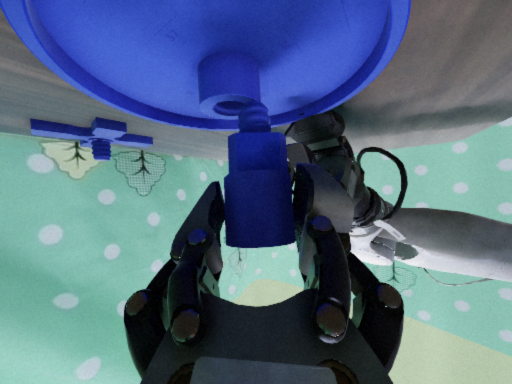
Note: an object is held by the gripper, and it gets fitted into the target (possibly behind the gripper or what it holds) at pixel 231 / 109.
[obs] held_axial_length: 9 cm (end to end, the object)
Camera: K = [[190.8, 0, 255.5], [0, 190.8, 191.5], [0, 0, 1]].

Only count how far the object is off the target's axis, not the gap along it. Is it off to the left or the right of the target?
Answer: right
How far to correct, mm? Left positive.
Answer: 16 mm
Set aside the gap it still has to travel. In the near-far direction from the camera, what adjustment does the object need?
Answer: Move it farther from the camera.
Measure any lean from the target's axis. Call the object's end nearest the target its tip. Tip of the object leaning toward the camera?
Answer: No
